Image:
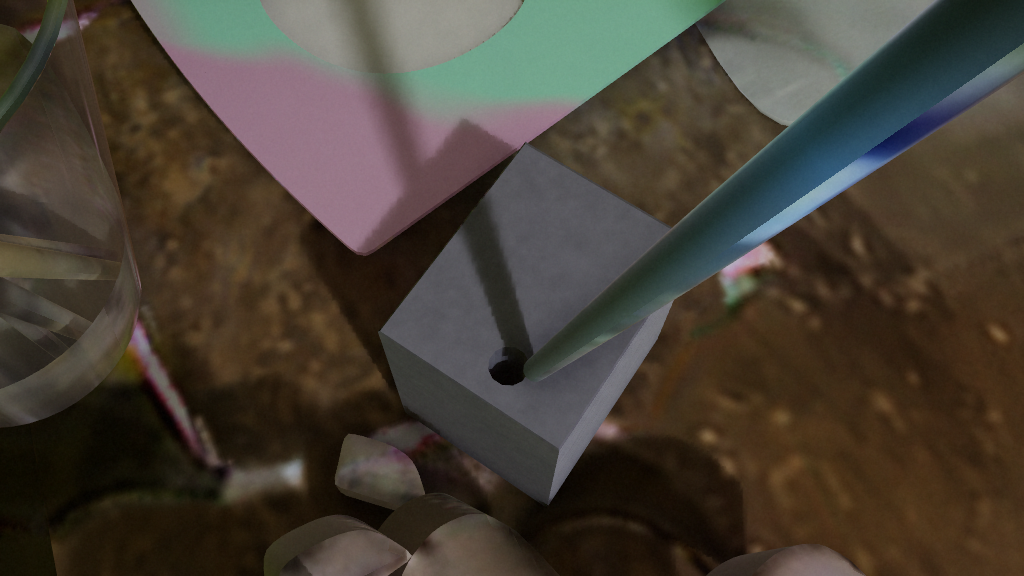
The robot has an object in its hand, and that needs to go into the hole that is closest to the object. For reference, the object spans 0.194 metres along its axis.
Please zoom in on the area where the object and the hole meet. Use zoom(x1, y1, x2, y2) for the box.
zoom(440, 290, 620, 470)
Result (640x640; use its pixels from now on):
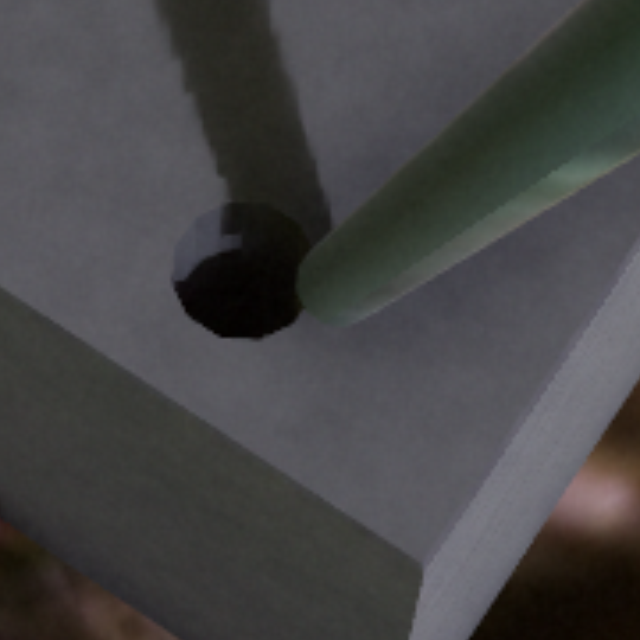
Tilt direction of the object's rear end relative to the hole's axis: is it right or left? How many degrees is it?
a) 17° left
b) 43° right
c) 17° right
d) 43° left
c
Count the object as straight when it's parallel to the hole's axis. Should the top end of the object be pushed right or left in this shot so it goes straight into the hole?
Left.
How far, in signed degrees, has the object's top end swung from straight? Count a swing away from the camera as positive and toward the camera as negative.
-3°
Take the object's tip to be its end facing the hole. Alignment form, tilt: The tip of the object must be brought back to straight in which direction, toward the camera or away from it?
The tip must be brought back 3° toward the camera.
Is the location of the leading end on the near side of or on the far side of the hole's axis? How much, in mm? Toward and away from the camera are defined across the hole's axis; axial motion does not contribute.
near side, 1.6 mm
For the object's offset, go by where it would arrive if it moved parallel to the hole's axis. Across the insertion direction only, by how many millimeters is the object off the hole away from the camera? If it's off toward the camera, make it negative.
-1.6 mm
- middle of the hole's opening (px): [244, 270]
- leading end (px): [336, 285]
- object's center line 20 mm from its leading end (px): [510, 158]
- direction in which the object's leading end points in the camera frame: [-0.29, 0.30, 0.91]
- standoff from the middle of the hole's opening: 3.4 mm
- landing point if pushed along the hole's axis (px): [333, 310]
